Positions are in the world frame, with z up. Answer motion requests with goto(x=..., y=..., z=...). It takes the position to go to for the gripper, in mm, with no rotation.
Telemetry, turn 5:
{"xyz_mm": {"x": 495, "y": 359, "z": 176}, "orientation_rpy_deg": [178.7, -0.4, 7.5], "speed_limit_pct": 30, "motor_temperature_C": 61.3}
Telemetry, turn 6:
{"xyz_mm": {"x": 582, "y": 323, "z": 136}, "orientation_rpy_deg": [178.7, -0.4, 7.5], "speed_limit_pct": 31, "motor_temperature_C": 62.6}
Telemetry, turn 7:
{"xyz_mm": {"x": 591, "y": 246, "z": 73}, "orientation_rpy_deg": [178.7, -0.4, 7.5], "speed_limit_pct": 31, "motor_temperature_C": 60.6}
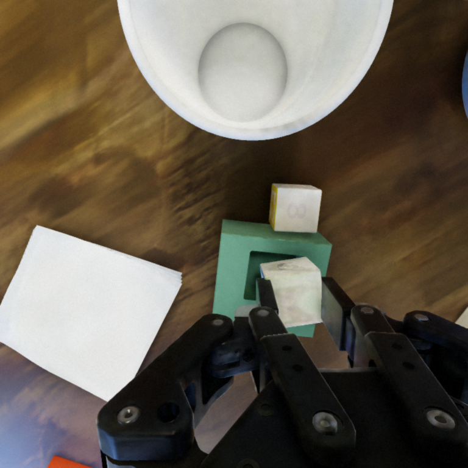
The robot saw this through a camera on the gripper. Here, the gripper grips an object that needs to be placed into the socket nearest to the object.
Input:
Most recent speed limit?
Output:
31%
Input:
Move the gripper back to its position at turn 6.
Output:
goto(x=582, y=323, z=136)
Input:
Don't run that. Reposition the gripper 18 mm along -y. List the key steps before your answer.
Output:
Now at {"x": 591, "y": 246, "z": 73}
Move by {"x": 0, "y": -18, "z": 0}
x: 591 + 0 = 591
y: 246 - 18 = 228
z: 73 + 0 = 73
=> goto(x=591, y=228, z=73)
